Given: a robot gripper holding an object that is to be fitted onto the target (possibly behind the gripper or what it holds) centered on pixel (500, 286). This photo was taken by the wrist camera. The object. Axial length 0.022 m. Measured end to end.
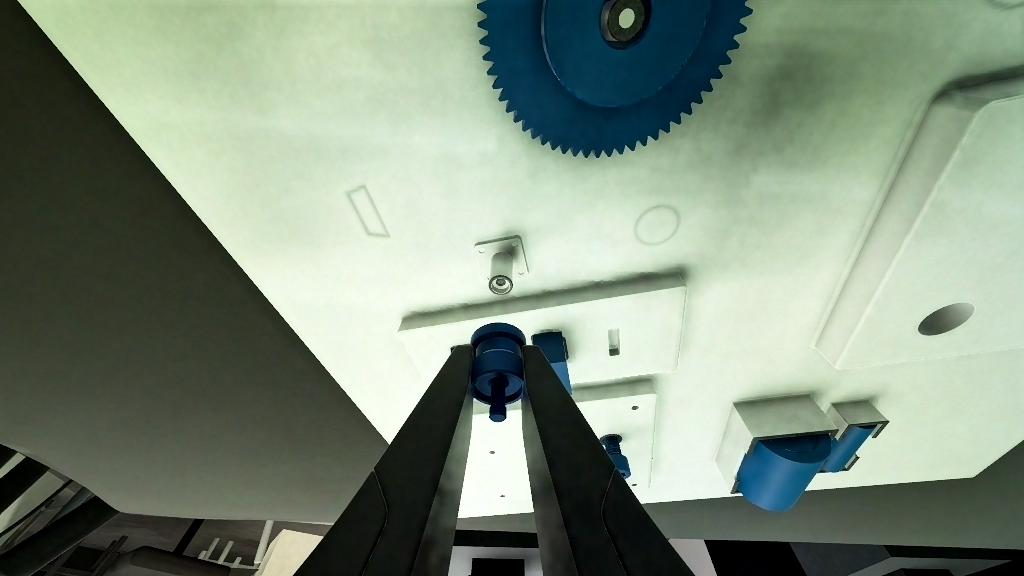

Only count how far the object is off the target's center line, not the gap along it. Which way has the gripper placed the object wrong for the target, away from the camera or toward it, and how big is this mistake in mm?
Toward the camera, 3.4 mm.

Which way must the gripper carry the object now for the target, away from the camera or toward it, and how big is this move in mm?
Away from the camera, 3.4 mm.

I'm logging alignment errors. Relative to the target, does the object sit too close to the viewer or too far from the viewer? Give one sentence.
It sits too close to the viewer.
